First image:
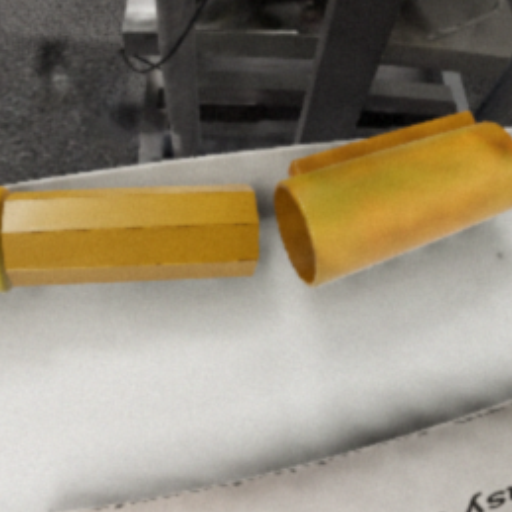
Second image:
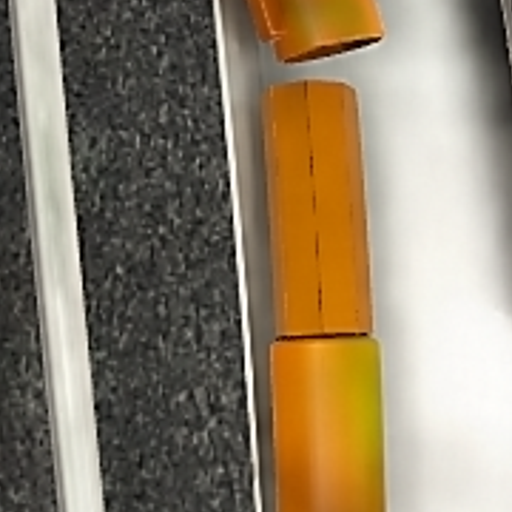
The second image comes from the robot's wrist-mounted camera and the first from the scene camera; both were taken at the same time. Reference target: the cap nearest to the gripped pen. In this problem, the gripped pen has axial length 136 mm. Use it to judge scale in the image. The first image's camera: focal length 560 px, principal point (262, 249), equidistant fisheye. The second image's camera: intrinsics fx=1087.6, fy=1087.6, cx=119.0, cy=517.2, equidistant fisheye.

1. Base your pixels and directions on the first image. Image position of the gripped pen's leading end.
(249, 229)
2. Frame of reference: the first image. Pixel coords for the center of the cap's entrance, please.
(294, 235)
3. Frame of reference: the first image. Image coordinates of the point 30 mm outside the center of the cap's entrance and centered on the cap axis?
(94, 302)
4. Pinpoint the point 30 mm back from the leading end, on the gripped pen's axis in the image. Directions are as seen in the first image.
(48, 237)
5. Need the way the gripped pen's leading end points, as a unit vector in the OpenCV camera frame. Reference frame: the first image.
[0.98, -0.04, 0.21]
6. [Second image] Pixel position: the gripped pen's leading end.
(308, 92)
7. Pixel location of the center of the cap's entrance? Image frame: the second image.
(332, 50)
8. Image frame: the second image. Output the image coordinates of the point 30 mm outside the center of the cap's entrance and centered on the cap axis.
(385, 249)
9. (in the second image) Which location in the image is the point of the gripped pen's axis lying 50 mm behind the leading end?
(329, 437)
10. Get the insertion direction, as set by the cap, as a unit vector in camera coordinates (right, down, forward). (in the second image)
[-0.27, -0.93, -0.26]
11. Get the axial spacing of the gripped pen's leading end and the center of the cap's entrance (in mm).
5.1 mm
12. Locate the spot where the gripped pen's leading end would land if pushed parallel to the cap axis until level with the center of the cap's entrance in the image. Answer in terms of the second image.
(299, 59)
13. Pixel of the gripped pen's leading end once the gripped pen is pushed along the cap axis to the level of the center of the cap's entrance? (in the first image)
(281, 219)
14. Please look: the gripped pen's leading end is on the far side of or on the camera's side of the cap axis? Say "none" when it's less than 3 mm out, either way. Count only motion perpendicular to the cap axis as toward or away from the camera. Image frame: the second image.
none
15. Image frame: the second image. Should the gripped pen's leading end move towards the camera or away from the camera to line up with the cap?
Towards
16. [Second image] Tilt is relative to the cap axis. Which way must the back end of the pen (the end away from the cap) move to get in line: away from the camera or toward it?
Away from the camera
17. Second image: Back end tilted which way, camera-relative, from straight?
Toward the camera.
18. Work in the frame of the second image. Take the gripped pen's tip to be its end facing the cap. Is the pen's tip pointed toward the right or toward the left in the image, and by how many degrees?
Toward the right, 10°
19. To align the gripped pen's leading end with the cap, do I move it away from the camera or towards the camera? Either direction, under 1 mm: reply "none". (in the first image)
Towards
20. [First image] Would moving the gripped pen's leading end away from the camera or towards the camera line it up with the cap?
Towards
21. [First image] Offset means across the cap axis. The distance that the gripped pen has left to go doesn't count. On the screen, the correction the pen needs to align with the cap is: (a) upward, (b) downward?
(b) downward
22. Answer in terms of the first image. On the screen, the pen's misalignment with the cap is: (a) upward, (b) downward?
(a) upward
